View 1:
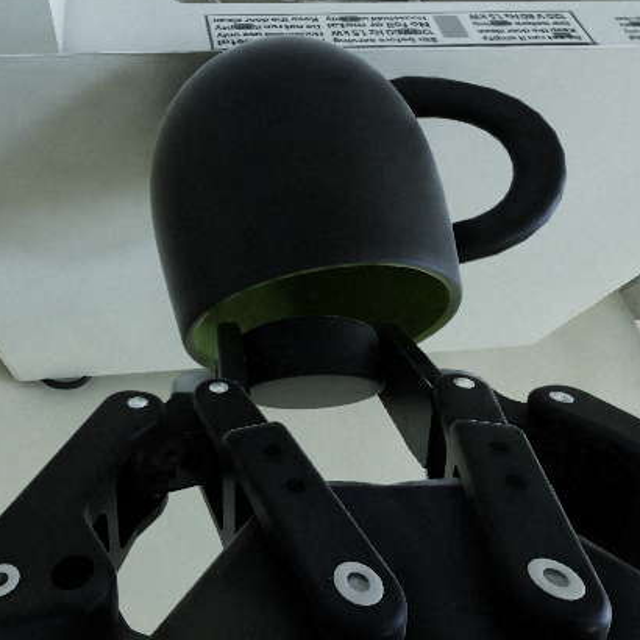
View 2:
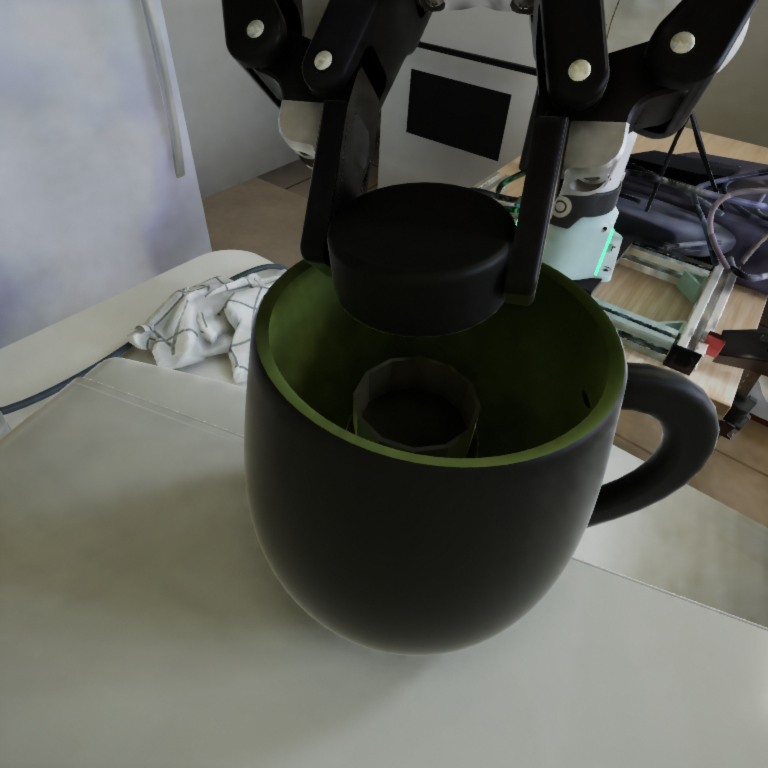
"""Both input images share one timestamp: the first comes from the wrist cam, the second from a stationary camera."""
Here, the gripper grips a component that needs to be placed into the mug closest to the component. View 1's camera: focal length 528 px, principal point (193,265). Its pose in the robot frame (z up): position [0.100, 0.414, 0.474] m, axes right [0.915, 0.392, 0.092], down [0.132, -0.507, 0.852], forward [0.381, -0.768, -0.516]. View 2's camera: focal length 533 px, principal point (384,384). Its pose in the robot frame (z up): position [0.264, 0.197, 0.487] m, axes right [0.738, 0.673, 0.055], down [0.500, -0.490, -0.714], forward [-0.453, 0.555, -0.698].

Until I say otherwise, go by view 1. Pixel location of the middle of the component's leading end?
(304,339)

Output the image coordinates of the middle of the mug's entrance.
(318,332)

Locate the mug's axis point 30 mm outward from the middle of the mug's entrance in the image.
(339,423)

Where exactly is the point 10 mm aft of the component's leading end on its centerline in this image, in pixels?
(307,370)

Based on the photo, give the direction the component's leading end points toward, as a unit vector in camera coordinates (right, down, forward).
[0.00, -0.88, 0.47]

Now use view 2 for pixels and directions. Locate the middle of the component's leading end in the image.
(420,284)

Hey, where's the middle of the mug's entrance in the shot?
(437,322)

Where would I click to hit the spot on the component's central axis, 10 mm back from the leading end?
(420,249)

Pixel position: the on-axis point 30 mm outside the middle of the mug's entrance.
(456,205)

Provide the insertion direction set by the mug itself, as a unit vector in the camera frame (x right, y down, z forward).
[-0.06, 0.71, 0.70]

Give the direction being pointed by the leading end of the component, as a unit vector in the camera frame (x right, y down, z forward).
[0.05, 0.70, 0.71]

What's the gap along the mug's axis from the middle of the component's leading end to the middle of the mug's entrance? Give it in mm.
4.9 mm

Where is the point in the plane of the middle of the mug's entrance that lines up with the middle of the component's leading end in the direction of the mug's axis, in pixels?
(418,300)

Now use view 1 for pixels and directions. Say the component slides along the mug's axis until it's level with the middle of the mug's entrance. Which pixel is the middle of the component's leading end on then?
(301,325)

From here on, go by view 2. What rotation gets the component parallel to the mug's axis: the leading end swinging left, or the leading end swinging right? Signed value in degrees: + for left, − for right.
6

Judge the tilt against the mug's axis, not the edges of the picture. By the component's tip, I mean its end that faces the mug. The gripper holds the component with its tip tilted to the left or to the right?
The tip is tilted to the right.

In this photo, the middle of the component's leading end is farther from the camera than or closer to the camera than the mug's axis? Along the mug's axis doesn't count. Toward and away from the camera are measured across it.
farther

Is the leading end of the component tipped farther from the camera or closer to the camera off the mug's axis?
farther

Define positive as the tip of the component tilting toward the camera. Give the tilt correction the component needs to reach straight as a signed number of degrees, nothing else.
2
